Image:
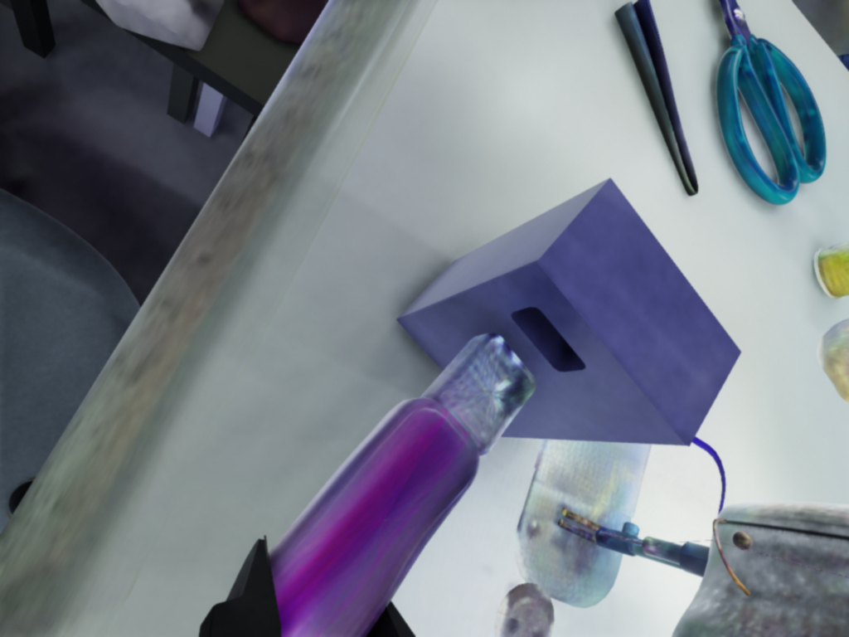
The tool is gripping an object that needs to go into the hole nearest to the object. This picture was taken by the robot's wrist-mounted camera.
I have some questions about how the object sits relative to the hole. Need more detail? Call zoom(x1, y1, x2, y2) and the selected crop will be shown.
zoom(300, 280, 650, 630)
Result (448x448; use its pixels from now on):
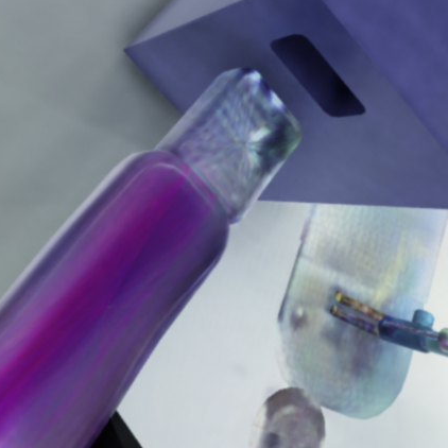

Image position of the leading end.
[266, 98]

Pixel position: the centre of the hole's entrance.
[316, 77]

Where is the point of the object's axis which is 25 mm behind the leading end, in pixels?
[207, 172]

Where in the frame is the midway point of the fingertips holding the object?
[19, 361]

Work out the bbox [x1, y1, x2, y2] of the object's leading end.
[225, 60, 308, 133]

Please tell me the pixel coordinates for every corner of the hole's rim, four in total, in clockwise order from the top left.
[265, 42], [302, 31], [370, 113], [329, 118]

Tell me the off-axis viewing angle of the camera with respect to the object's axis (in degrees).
58

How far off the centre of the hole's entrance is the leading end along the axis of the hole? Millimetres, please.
7.8 mm

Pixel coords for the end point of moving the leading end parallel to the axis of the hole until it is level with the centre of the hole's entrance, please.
[284, 76]

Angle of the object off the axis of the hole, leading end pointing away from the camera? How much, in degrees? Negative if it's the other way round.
4

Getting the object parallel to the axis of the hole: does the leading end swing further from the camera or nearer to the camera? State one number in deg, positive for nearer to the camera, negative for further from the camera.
4

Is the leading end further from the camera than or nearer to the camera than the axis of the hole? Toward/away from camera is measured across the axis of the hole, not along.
Further

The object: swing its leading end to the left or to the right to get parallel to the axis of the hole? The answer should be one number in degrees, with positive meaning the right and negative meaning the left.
1

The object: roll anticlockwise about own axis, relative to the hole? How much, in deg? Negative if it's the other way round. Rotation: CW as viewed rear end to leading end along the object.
-1
